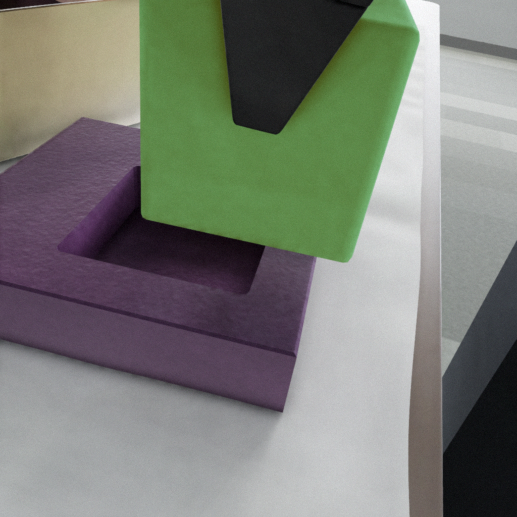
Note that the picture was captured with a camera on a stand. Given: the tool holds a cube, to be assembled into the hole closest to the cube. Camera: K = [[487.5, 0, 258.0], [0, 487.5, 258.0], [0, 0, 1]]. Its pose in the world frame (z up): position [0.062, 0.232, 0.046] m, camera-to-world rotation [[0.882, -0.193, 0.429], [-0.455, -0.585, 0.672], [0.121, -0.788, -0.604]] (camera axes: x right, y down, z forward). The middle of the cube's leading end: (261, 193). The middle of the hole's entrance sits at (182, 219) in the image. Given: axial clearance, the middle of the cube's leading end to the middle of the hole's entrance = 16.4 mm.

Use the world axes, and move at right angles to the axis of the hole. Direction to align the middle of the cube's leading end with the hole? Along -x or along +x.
-x
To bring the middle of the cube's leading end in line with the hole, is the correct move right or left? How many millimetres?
Left, 25.6 mm
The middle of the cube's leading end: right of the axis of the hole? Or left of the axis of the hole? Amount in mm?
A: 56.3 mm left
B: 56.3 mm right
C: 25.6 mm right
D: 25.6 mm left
C
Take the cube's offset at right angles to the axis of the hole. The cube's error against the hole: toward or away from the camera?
Toward
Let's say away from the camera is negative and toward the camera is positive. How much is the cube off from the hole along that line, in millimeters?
+5.2 mm
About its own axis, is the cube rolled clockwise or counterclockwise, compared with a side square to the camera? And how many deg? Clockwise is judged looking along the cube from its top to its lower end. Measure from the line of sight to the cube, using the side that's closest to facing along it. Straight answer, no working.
Clockwise, 5.8°
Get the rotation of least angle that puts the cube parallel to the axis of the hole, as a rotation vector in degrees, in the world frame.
[0, -1, 0]
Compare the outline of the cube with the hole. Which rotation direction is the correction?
Clockwise
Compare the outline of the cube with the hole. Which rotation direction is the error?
Counterclockwise
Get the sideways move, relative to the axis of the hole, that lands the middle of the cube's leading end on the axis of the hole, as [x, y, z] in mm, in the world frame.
[-20.7, 16.0, 0.0]
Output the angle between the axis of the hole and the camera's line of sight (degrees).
56.5°
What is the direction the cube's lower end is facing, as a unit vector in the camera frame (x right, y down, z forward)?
[-0.14, 0.79, 0.59]
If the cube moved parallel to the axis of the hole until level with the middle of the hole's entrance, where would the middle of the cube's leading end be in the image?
(255, 235)
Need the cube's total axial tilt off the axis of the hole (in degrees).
1.2°
